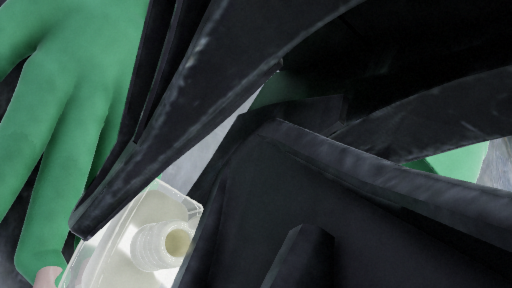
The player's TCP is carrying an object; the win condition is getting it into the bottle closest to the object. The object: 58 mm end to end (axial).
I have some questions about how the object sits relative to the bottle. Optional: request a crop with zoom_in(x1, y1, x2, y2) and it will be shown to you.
zoom_in(120, 170, 220, 270)
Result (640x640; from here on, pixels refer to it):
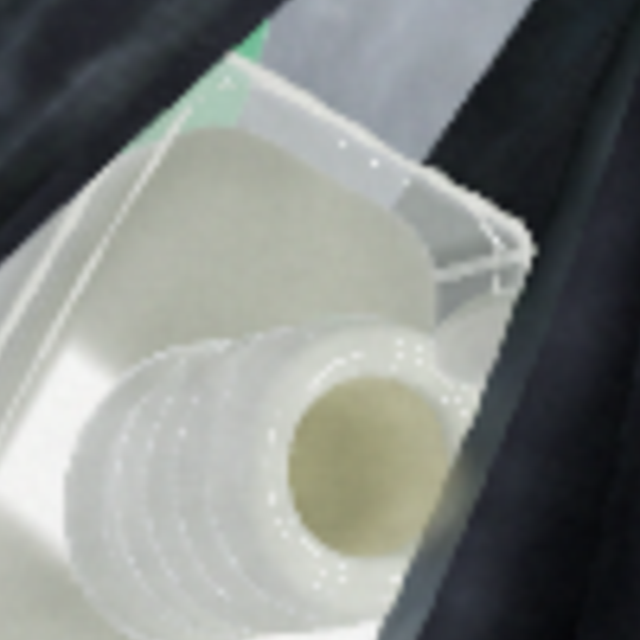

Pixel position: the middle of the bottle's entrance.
(374, 464)

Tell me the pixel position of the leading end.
(460, 339)

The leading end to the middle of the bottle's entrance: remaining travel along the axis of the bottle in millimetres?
8 mm

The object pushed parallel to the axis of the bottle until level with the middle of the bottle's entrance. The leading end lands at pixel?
(349, 367)

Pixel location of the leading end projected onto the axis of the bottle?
(486, 440)

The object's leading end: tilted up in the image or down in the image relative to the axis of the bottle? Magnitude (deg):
5° up

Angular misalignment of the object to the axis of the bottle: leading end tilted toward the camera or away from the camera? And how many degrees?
7° away

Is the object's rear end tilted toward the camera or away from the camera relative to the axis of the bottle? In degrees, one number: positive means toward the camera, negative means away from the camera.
+7

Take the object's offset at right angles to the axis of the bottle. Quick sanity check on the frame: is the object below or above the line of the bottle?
Above

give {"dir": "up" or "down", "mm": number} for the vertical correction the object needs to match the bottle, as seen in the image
{"dir": "down", "mm": 4}
